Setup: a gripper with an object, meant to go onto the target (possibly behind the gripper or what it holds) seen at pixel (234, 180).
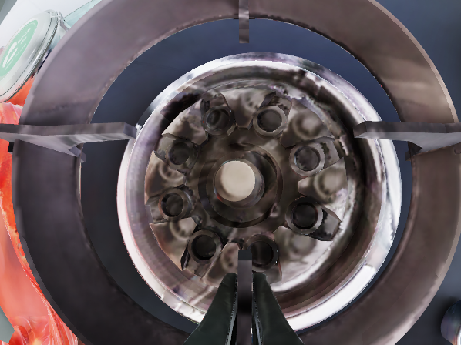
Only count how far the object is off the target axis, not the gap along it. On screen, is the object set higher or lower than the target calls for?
higher

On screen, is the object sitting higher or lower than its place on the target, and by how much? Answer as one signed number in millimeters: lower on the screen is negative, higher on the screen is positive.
+9.0 mm

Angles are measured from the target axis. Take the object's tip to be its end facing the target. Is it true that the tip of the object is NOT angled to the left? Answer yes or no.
no

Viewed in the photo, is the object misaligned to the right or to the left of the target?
Right

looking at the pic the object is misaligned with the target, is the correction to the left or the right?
to the left

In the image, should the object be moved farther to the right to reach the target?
No
